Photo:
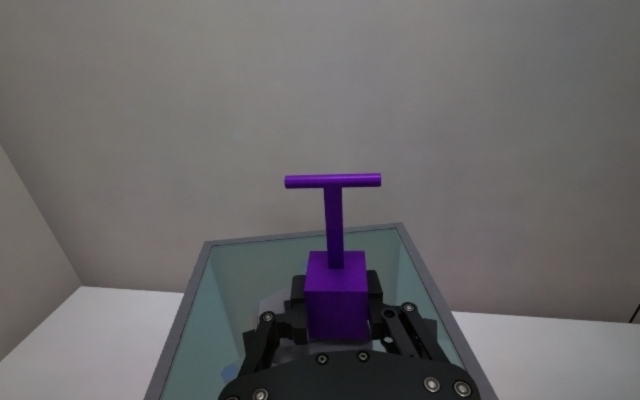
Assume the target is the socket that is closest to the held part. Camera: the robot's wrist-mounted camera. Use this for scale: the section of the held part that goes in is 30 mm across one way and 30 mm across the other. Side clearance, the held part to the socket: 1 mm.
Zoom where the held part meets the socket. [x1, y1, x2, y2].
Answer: [170, 90, 480, 400]
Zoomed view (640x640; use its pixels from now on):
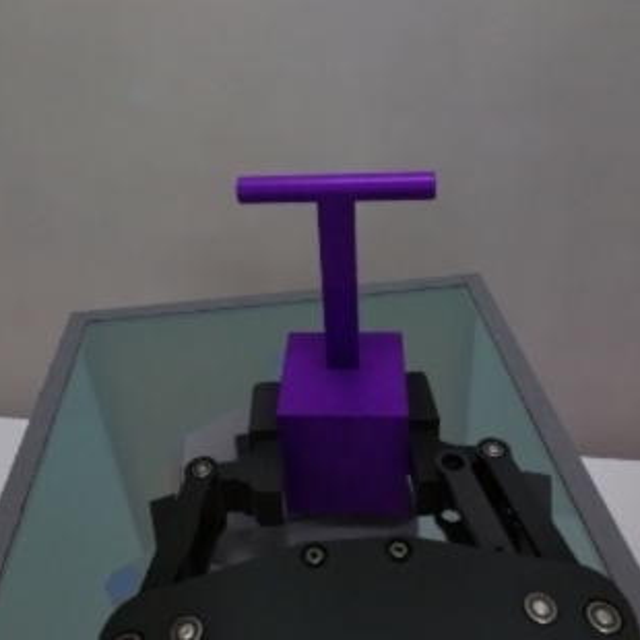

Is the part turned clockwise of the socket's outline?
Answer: Yes.

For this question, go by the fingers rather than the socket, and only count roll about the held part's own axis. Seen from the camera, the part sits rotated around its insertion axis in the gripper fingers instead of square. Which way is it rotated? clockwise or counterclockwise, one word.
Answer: clockwise

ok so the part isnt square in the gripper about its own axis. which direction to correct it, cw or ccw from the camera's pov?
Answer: ccw

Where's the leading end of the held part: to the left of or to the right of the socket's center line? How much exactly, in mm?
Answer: 15.4 mm right

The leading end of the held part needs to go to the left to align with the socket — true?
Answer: yes

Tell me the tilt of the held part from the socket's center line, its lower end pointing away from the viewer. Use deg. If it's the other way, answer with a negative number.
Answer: -1

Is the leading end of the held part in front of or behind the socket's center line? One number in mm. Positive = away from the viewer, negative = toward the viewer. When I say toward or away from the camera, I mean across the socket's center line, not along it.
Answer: -3.8

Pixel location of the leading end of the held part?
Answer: (347, 466)

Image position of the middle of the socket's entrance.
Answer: (291, 471)

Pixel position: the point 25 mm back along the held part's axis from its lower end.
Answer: (344, 397)

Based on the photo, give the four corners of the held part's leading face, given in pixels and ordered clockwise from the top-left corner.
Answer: (297, 424), (401, 425), (406, 515), (287, 513)

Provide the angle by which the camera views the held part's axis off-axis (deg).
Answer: 41

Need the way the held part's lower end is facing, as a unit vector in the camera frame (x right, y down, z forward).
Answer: [0.06, 0.87, 0.49]

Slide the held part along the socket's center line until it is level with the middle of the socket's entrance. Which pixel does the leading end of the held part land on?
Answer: (348, 478)
